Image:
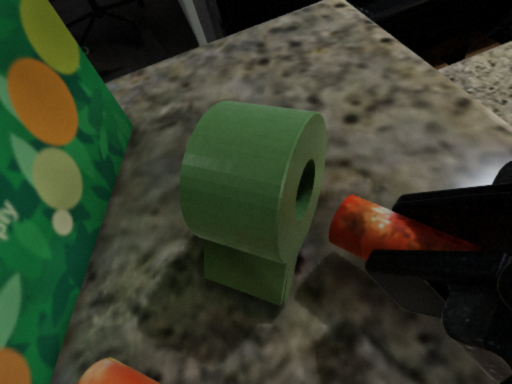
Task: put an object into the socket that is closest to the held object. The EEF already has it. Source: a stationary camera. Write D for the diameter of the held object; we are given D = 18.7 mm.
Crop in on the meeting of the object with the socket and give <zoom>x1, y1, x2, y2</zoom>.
<zoom>250, 110, 430, 290</zoom>
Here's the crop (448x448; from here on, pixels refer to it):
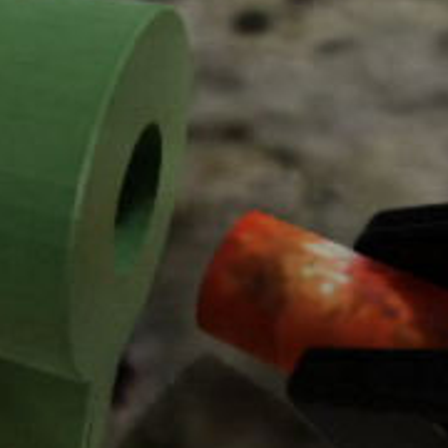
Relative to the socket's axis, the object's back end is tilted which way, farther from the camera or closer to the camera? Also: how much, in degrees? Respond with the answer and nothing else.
closer, 13°
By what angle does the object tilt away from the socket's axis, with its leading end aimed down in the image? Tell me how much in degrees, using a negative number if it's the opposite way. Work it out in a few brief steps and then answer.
Leading end at (231, 272)
20 mm back along its center line: (371, 336)
If it were straight, that would be at (383, 309)
The difference has a component of 27.8 px down in the image
At about 7.7 px/mm, that's 27.8 / 7.7 = 3.6 mm
Its back end leans asin(3.6 / 20) = 10° that way, so its leading end points up in the image
So: -10
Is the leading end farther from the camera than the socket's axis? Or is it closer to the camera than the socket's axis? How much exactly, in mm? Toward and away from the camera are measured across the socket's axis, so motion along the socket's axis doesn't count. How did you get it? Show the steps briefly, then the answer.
Leading end at (231, 272), socket at (138, 198)
Gap along the axis ≈ 12.7 mm
Pushed straight in, it lands at (144, 250)
Its miss has a component of 17.4 px farther from the camera
Scale that way ≈ 1.58 px/mm
Offset = 17.4 / 1.58 = 11.0 mm
So: farther, 11.0 mm
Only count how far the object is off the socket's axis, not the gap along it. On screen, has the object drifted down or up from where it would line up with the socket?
Down
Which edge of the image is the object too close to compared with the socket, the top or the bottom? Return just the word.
bottom
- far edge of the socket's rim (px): (154, 204)
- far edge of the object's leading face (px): (251, 277)
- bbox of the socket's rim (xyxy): [112, 121, 162, 273]
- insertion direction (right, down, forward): [-0.90, -0.21, 0.37]
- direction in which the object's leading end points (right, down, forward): [-0.74, -0.36, 0.56]
